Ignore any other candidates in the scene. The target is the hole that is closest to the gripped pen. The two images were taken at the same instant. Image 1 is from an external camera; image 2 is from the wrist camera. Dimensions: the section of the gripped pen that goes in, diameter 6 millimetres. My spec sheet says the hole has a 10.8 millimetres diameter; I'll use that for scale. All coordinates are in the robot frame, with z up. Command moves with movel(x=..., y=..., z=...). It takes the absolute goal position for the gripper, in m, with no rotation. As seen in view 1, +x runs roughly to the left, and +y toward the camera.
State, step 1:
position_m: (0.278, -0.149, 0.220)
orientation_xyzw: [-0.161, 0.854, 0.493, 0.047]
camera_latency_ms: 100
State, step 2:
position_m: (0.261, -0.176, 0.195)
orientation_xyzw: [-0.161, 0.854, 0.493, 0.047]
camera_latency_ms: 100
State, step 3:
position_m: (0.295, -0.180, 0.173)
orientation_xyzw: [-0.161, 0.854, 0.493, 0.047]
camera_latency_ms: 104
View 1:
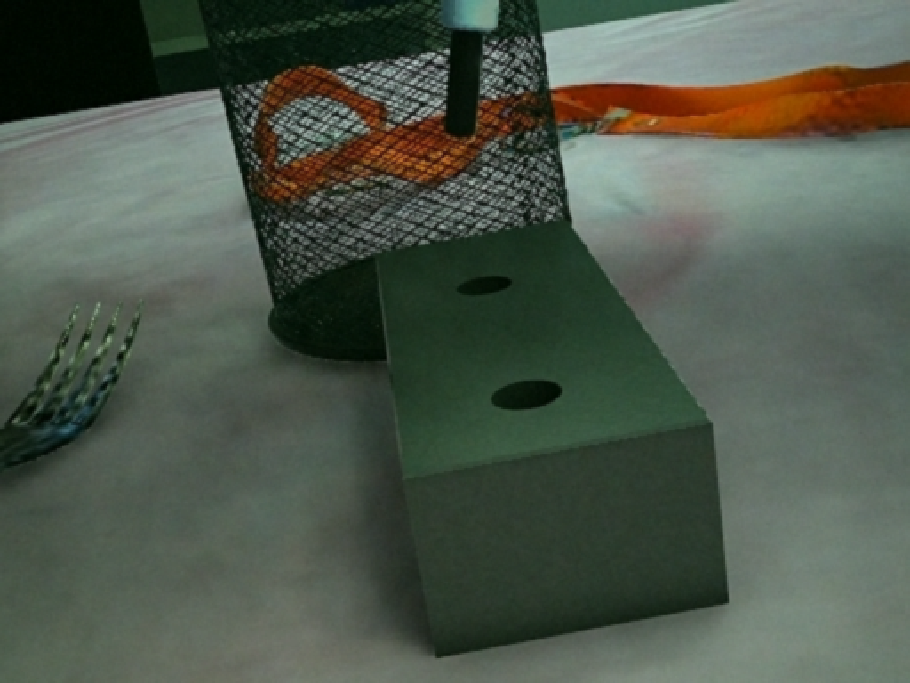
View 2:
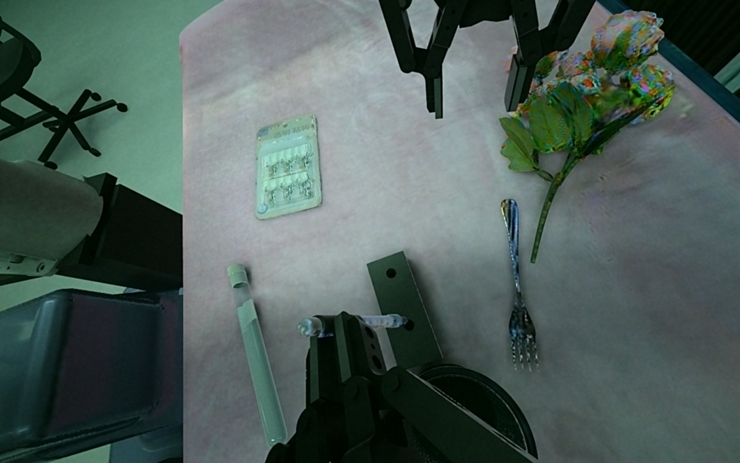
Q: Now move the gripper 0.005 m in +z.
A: movel(x=0.295, y=-0.180, z=0.178)

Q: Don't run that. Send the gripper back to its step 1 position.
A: movel(x=0.278, y=-0.149, z=0.220)
